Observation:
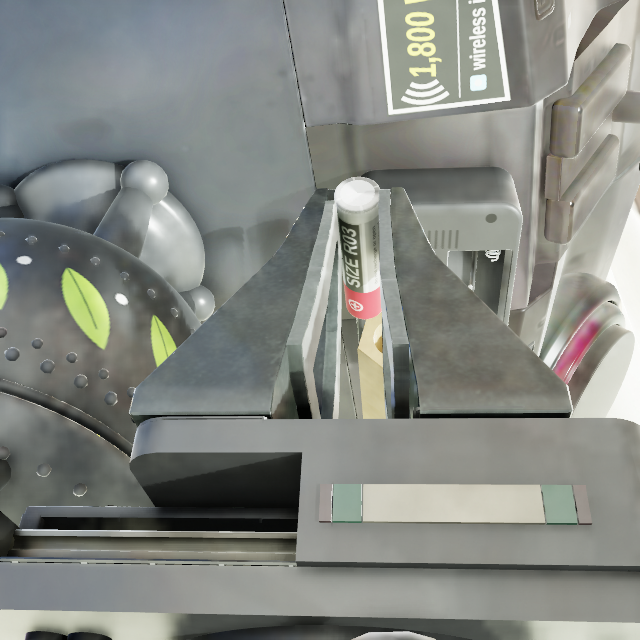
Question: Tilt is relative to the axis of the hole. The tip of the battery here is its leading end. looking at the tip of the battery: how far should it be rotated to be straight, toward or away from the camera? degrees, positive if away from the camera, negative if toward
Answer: -2°

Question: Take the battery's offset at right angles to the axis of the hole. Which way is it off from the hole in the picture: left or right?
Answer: Left

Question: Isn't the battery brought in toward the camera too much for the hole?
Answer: Yes
